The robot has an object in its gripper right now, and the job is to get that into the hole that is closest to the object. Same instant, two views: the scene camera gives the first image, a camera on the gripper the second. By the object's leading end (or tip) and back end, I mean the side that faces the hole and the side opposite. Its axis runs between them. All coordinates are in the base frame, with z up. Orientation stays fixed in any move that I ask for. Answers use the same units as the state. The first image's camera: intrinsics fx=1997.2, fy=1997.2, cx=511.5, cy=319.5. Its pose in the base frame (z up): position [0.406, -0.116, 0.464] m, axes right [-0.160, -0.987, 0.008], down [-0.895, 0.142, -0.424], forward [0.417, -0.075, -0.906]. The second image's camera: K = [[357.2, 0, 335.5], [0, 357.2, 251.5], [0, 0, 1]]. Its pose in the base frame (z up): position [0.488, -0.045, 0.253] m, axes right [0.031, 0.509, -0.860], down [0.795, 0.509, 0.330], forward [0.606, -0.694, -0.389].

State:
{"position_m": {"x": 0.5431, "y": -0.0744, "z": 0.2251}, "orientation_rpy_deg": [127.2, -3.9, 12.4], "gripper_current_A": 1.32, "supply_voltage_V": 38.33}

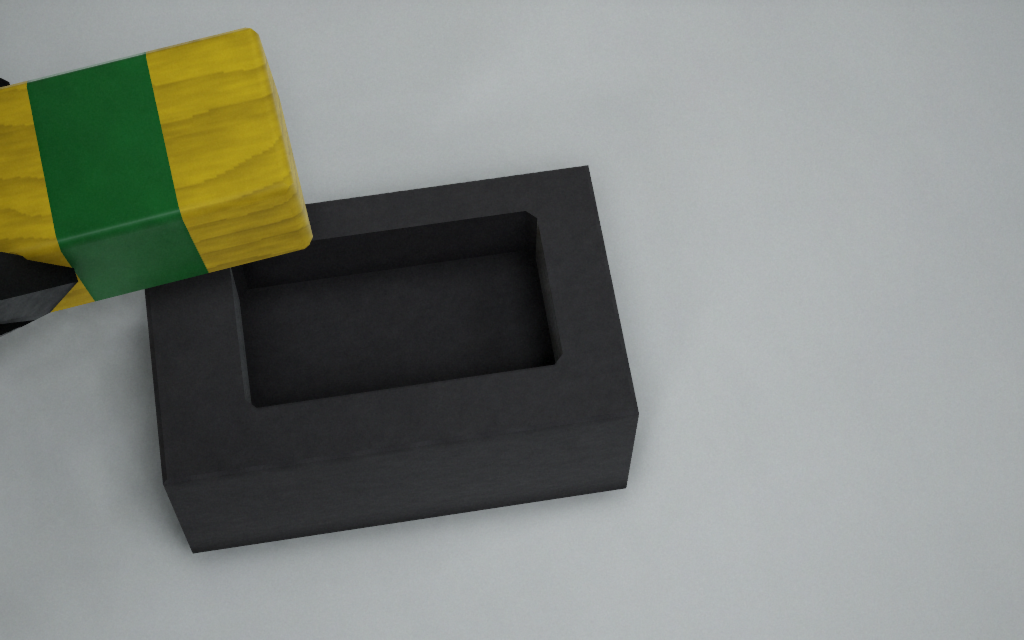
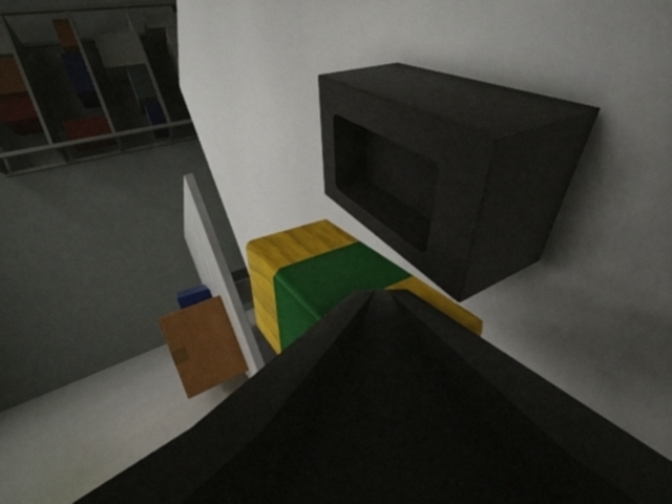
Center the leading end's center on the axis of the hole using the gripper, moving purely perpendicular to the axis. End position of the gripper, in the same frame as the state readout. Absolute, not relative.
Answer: {"x": 0.5326, "y": -0.1083, "z": 0.2251}

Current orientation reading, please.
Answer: [127.2, -3.9, 12.4]

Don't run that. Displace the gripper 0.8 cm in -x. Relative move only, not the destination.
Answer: {"x": -0.0080, "y": 0.0000, "z": 0.0000}
